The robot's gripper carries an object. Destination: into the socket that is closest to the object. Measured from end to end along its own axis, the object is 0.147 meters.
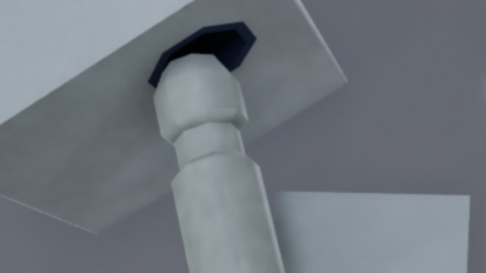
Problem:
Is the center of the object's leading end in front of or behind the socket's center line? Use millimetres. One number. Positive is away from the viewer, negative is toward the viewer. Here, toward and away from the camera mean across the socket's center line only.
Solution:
-3.3

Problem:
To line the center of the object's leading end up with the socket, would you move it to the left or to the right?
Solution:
right
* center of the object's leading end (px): (191, 67)
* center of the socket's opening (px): (203, 60)
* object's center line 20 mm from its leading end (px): (218, 189)
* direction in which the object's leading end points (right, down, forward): [-0.22, -0.92, 0.31]
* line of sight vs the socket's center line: 63 degrees
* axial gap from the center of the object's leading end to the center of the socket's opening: 1.8 mm
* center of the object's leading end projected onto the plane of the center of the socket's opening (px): (186, 57)
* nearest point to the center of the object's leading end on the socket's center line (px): (208, 69)
